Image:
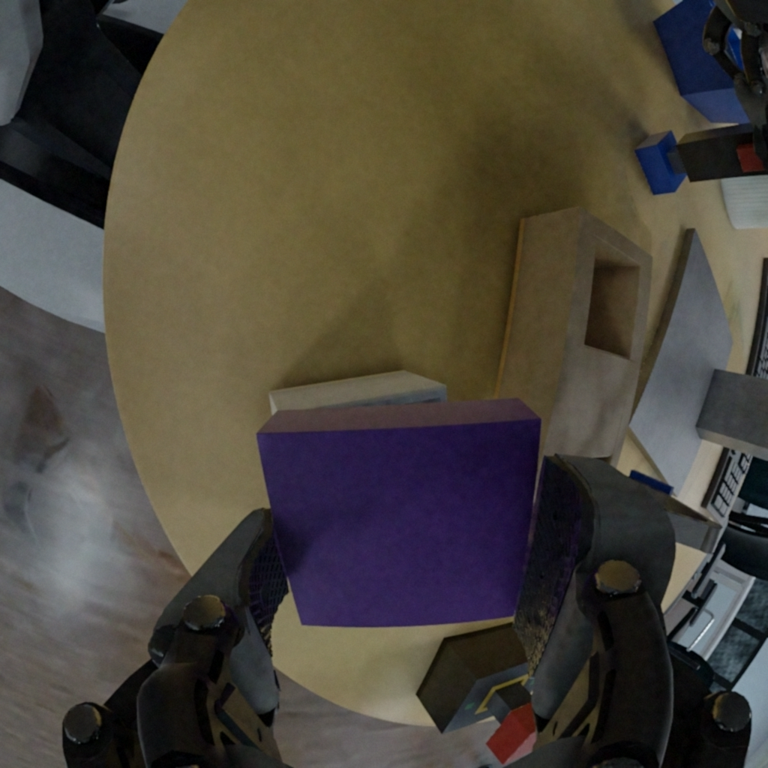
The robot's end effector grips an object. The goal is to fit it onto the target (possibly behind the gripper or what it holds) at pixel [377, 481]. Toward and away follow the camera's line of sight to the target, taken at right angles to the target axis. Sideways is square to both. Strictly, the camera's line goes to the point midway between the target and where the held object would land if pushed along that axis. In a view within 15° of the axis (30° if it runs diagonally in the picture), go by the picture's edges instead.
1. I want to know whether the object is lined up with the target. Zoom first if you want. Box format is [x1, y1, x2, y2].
[130, 348, 550, 768]
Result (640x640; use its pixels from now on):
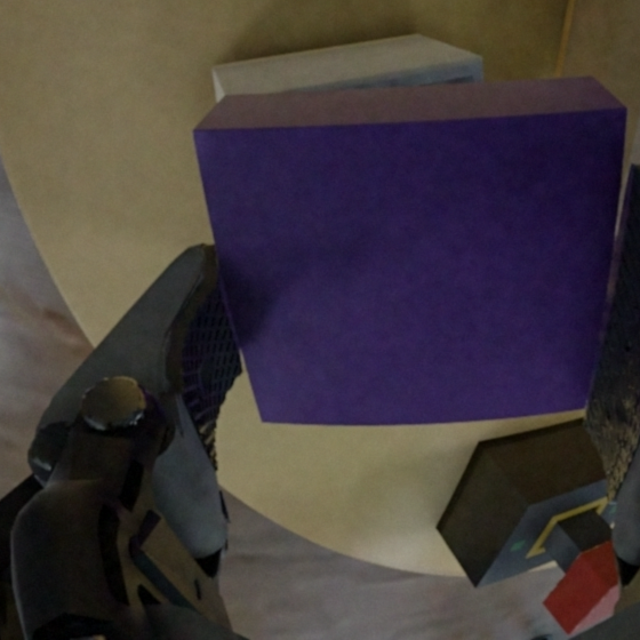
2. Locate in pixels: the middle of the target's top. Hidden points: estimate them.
(377,202)
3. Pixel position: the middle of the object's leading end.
(416,248)
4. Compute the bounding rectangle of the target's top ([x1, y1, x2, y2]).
[229, 58, 488, 335]
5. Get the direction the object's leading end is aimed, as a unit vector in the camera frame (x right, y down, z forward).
[0.03, -0.24, 0.97]
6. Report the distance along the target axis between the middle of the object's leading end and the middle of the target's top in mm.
21 mm
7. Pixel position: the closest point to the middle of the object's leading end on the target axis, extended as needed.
(418,246)
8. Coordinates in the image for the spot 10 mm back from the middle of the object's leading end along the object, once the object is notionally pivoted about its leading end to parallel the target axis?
(440,273)
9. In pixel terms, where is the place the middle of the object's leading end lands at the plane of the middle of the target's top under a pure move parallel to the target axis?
(376,204)
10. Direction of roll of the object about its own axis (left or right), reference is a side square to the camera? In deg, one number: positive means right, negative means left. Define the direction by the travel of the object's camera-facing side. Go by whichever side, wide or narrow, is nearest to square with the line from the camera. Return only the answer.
-1
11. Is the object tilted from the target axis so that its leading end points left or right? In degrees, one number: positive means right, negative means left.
+21
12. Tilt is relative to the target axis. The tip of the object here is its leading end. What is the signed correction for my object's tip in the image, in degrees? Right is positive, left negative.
-21°
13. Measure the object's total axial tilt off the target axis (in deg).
24
